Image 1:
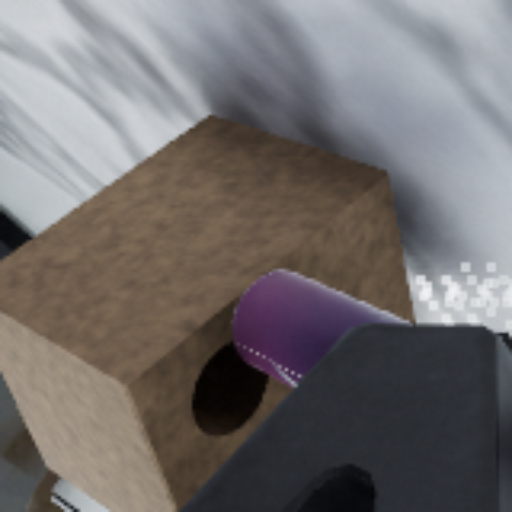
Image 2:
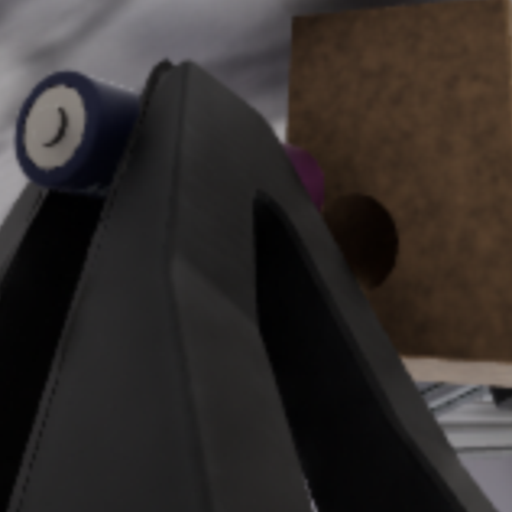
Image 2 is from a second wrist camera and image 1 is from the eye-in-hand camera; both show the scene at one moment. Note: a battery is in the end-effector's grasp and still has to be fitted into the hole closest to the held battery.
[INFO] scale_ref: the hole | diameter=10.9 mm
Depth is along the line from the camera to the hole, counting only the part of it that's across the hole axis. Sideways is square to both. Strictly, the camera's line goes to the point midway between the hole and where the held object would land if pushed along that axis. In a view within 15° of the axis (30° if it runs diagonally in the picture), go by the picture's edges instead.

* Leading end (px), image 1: (268, 316)
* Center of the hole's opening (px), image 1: (231, 388)
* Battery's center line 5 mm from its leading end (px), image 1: (300, 332)
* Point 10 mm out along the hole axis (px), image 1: (300, 424)
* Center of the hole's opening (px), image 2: (353, 243)
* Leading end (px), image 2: (290, 192)
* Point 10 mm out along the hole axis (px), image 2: (319, 225)
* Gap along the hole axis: 2.7 mm
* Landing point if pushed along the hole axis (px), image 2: (299, 197)
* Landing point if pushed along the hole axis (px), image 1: (249, 308)

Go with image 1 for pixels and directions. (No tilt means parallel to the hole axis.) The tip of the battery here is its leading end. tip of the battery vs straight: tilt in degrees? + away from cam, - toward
+7°

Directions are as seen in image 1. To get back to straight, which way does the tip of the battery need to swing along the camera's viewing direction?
Toward the camera

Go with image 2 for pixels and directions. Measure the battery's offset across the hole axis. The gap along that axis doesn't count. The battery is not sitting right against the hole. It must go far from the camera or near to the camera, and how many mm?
Near to the camera, by 8.6 mm.

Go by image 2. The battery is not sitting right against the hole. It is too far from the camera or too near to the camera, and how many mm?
Too far from the camera, by 8.6 mm.
